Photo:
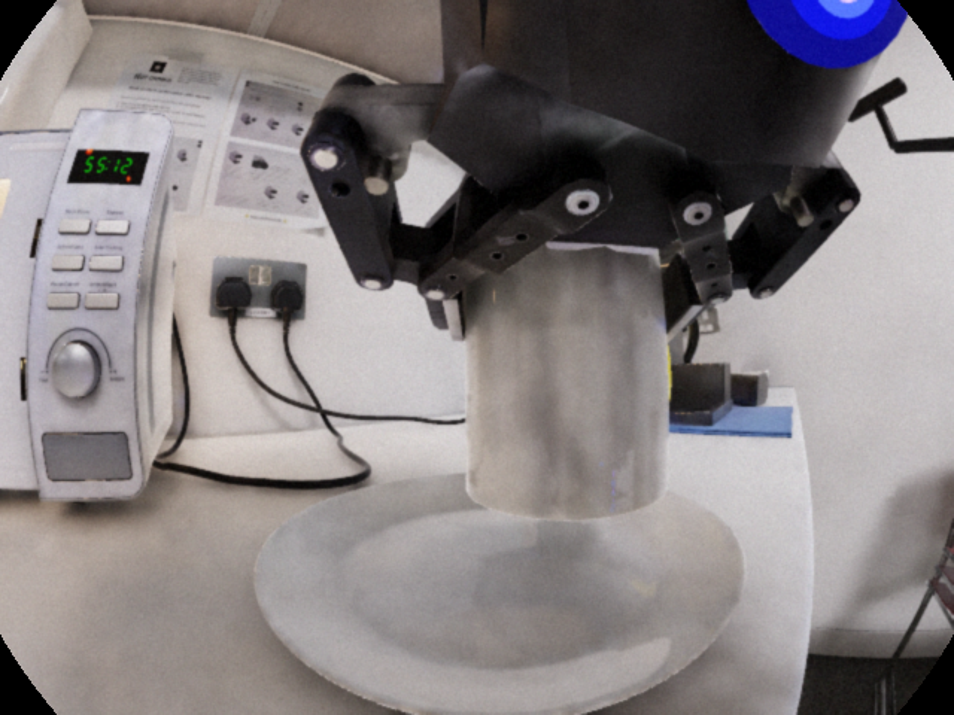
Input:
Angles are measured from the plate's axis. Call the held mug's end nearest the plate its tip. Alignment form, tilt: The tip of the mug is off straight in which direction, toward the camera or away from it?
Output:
The tip is off straight by 3° toward the camera.
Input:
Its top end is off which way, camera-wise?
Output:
Away from the camera.
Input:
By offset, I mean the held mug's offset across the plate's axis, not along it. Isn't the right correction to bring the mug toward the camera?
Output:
Yes
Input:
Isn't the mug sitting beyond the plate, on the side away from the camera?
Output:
Yes
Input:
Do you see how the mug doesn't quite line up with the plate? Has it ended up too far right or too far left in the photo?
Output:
It's ended up too far right.
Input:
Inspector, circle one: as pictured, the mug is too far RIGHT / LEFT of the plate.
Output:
Right
